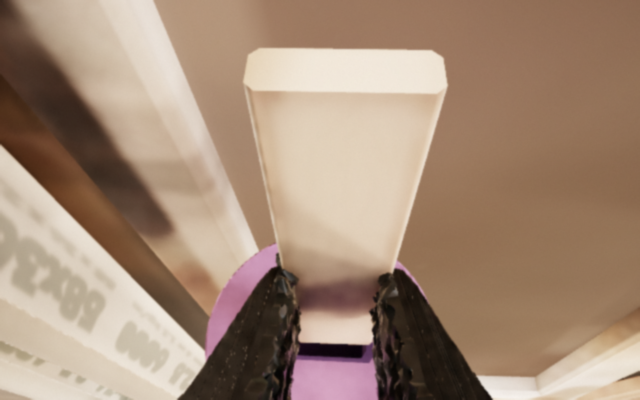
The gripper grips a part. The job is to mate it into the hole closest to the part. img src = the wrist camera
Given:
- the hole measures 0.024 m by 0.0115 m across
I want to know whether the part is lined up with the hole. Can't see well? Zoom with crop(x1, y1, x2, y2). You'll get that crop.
crop(200, 150, 450, 400)
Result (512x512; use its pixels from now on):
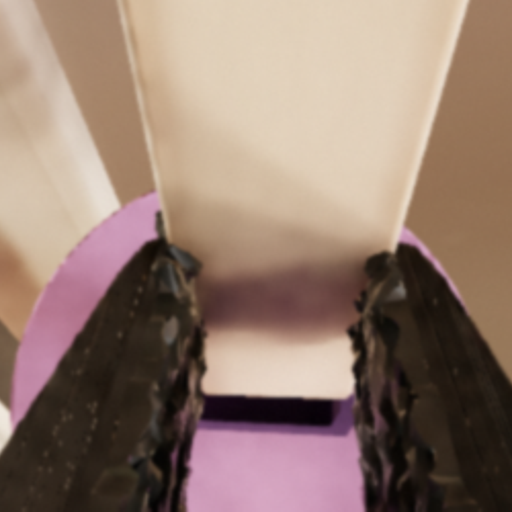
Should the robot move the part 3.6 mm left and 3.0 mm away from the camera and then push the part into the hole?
Yes. It's already straight, so go ahead.
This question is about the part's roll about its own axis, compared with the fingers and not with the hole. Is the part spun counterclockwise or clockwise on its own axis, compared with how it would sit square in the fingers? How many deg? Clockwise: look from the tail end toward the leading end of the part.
Clockwise, 0.6 degrees
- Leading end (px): [276, 372]
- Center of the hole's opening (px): [247, 376]
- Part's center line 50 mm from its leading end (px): [283, 167]
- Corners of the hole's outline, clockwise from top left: [159, 329], [340, 336], [340, 427], [149, 418]
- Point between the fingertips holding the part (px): [278, 271]
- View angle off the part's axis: 16.5 degrees
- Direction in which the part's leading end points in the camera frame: [0.02, 0.54, 0.84]
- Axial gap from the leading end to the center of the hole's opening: 11.2 mm
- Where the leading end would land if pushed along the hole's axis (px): [276, 398]
